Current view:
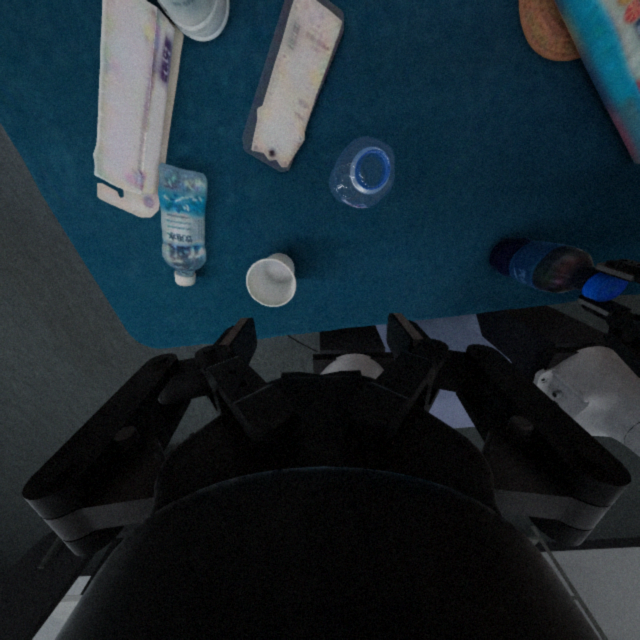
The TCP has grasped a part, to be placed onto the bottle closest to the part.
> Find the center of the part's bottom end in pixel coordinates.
(598, 283)
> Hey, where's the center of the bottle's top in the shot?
(594, 281)
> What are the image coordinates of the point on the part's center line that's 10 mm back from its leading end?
(608, 287)
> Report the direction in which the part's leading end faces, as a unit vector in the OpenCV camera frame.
[-0.03, -0.54, 0.84]
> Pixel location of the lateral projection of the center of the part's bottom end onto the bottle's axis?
(597, 282)
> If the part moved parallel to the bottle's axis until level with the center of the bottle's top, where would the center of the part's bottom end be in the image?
(595, 282)
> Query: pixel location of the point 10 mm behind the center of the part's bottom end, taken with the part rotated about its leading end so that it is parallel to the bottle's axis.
(608, 286)
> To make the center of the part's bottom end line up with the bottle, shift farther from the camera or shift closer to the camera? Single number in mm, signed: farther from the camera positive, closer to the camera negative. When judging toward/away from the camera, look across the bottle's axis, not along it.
-2.9
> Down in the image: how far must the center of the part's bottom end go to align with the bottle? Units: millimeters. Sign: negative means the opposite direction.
-1.2
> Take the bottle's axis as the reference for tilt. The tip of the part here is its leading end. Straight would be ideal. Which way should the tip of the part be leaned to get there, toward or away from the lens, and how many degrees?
Away from the lens, 3°
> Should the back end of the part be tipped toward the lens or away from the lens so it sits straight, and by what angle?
Toward the lens, 3°
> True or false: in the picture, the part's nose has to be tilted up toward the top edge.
False
